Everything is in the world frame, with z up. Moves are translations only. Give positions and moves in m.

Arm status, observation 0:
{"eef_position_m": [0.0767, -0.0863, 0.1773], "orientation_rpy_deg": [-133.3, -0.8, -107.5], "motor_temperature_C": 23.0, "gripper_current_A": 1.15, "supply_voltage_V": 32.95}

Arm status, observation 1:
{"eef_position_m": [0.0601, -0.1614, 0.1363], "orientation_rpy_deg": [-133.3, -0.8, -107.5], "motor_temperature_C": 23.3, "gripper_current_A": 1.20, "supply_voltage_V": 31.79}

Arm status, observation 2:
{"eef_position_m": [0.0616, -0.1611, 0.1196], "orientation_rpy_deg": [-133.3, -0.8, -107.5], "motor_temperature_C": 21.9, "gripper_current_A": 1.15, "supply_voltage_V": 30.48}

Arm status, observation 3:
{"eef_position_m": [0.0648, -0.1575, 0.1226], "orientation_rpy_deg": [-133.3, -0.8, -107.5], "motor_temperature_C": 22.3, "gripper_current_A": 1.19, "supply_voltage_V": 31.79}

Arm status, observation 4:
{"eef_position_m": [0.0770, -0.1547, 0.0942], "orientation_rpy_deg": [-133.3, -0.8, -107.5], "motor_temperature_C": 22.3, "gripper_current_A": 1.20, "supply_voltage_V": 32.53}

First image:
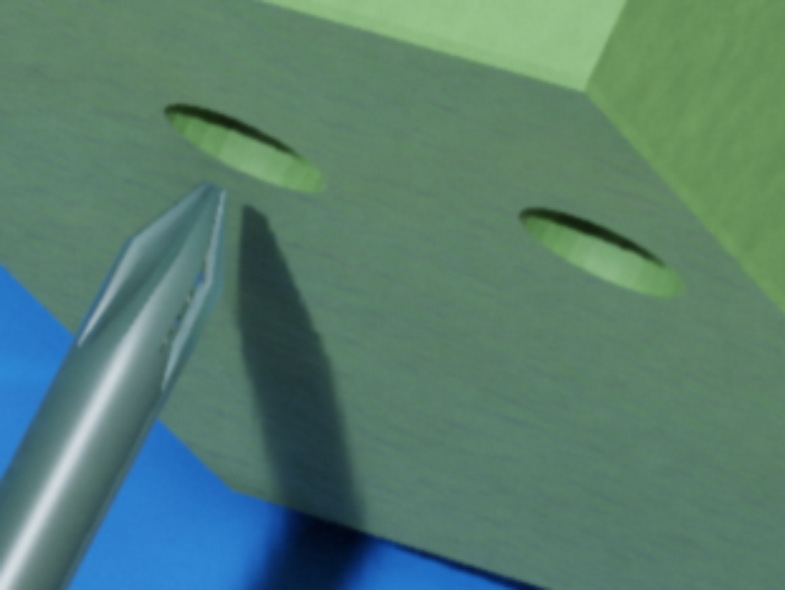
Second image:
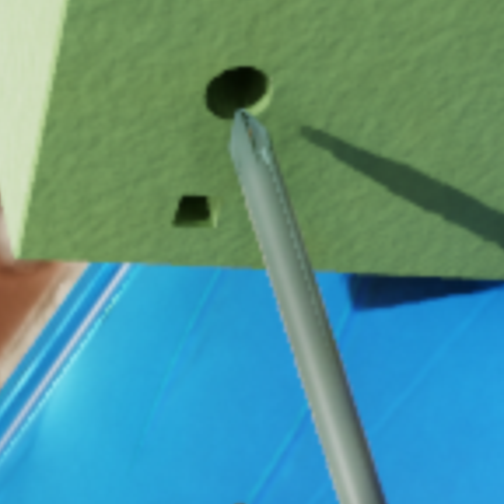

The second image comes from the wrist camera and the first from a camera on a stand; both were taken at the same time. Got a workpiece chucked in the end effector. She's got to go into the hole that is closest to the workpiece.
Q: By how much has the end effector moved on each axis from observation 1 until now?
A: [0.0169, 0.0067, -0.0421]

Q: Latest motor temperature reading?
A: 22.3 C

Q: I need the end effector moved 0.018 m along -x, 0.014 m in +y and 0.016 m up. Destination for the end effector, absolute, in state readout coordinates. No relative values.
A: [0.0590, -0.1407, 0.1102]
